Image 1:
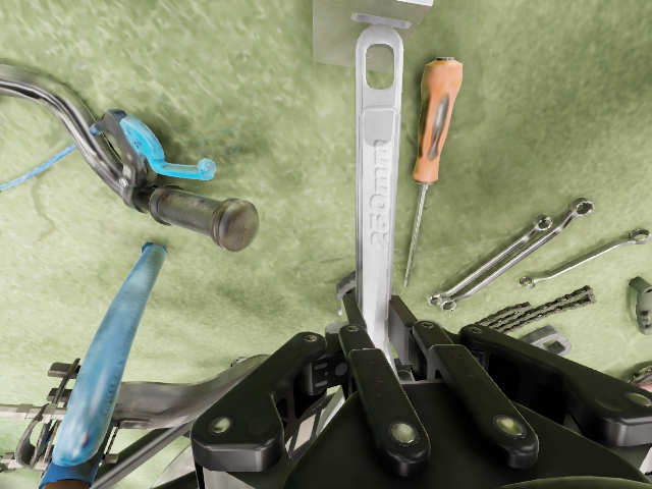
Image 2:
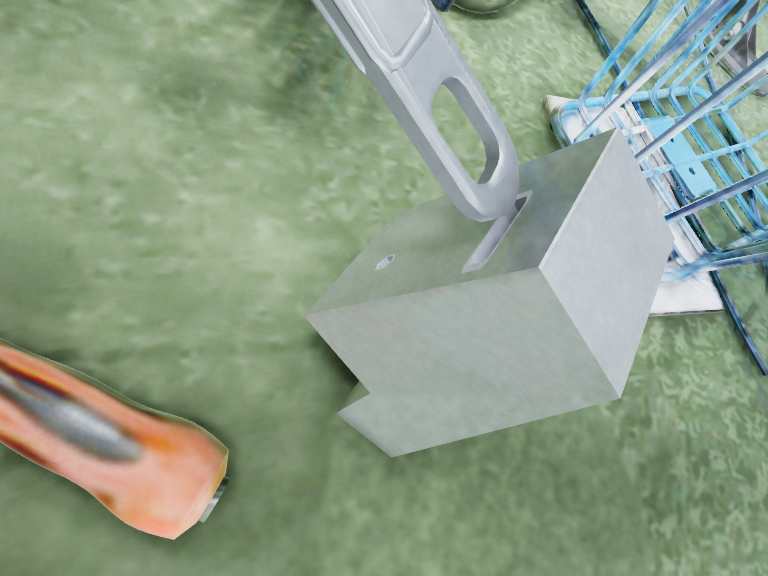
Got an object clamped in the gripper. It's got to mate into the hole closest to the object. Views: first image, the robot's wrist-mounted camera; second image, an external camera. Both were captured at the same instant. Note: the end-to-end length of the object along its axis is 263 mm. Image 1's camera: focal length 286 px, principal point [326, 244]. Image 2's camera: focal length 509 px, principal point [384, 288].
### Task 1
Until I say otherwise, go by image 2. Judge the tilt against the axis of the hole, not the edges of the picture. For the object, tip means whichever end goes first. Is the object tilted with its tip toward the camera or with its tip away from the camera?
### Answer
It's tilted 8° with its tip away from the camera.
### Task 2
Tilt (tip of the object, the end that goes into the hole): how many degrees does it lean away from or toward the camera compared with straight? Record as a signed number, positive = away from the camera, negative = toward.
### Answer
8°
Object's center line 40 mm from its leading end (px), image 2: [406, 45]
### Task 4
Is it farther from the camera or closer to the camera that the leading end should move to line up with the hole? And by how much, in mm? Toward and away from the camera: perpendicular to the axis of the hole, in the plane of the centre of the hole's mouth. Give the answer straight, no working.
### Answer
Farther, 1.9 mm
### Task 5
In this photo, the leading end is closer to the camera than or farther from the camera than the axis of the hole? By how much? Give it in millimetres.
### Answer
Closer, 1.9 mm
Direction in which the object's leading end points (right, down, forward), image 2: [0.58, 0.67, 0.46]
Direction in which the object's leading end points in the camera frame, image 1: [0.00, -0.99, -0.14]
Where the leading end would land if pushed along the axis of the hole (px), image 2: [516, 221]
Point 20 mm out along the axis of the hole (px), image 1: [374, 64]
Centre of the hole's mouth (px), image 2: [498, 229]
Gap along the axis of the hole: 4.2 mm
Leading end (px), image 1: [379, 25]
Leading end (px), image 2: [507, 206]
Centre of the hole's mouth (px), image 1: [380, 21]
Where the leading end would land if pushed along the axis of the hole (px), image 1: [380, 15]
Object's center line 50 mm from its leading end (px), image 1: [376, 129]
